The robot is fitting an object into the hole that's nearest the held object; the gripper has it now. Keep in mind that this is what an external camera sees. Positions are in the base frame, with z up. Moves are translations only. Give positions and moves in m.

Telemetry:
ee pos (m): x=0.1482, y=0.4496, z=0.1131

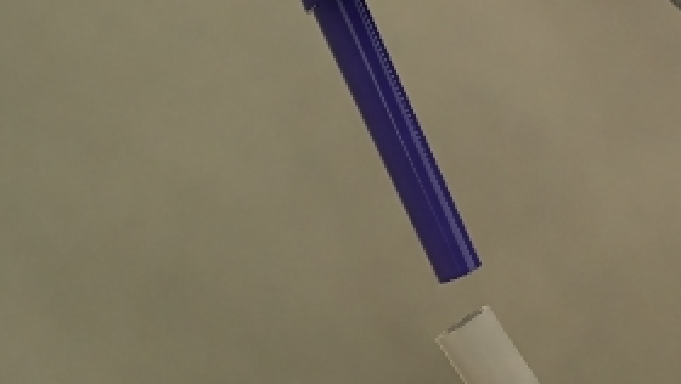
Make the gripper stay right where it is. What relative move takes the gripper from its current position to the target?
x=0.0000, y=0.0000, z=0.0000
